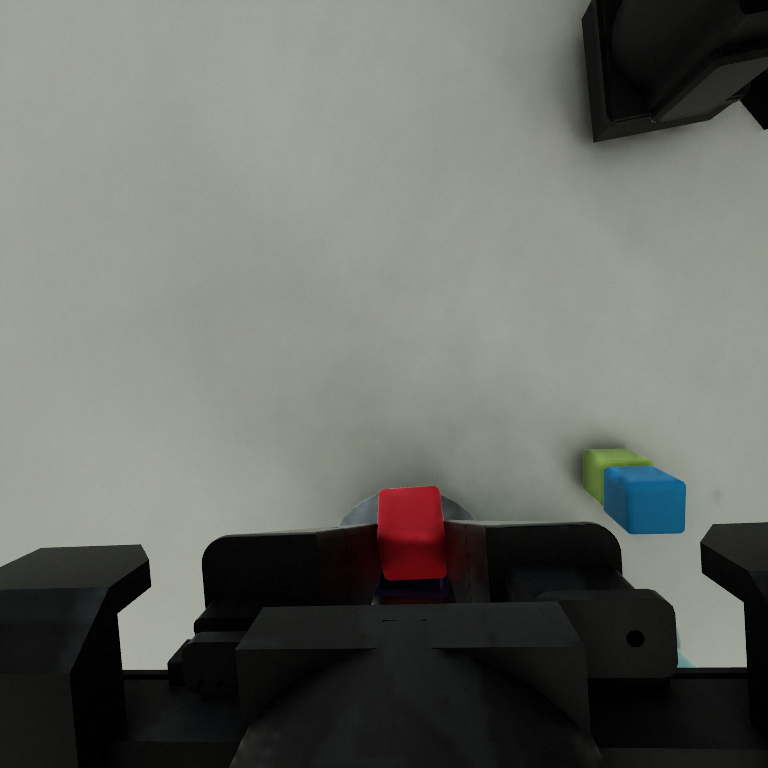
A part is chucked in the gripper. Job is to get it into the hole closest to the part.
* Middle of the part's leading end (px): (414,551)
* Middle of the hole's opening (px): (409,557)
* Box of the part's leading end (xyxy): [384, 524, 447, 582]
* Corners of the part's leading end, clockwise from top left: (385,527), (440,524), (447,580), (384,582)
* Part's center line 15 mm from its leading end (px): (411,529)
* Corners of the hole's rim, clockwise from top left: (380,526), (439,529), (443,592), (375,588)
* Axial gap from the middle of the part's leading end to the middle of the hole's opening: 5.0 mm
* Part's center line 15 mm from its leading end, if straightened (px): (414,531)
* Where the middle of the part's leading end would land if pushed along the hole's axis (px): (414,558)

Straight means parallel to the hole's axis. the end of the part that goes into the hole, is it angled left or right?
right

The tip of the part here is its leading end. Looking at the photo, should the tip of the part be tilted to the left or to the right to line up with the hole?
To the left.

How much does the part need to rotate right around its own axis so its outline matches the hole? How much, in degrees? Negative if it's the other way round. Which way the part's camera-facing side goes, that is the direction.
-3

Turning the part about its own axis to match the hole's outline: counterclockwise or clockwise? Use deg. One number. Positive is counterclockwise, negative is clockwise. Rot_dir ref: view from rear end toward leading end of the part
-3

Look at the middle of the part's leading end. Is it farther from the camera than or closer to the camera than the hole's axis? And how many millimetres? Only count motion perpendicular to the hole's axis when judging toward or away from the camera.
0.4 mm closer

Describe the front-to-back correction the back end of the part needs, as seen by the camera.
Leaning toward the camera

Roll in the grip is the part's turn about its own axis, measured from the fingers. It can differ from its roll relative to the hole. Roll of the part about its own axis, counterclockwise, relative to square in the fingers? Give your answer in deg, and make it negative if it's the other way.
1
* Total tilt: 6°
